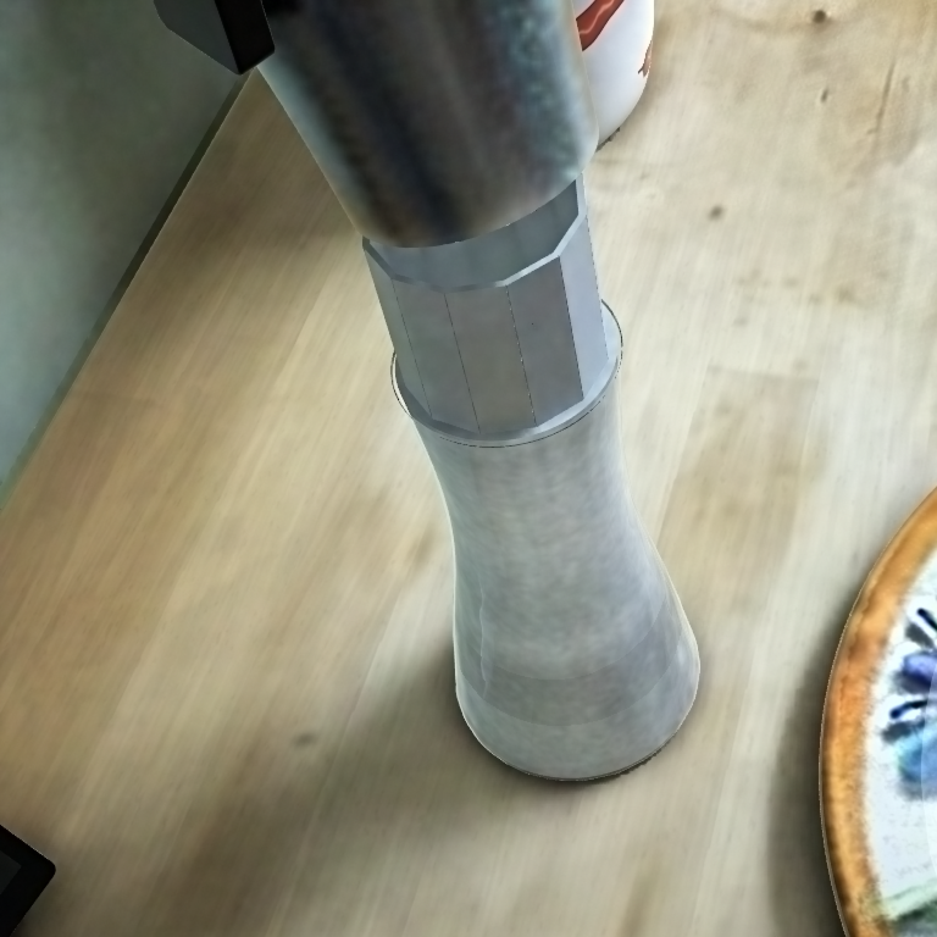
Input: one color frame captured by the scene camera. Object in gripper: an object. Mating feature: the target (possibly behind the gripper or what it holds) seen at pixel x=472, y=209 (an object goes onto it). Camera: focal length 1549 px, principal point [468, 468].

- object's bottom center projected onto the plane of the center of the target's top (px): [478, 198]
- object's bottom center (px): [471, 168]
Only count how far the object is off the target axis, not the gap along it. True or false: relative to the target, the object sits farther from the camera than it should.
True
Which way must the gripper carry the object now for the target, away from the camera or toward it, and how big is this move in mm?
Toward the camera, 2.7 mm.
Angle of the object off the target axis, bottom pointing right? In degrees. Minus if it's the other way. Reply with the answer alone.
8
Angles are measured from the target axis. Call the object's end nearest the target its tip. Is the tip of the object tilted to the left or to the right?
The tip is tilted to the right.
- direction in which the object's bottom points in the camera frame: [0.33, 0.72, 0.61]
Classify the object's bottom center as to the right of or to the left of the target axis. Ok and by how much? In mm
1.6 mm right
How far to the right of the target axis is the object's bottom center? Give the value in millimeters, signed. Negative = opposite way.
1.6
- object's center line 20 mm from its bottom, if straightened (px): [452, 79]
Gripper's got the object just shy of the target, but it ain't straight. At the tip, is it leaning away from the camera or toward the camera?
Toward
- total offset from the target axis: 3.1 mm
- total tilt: 14°
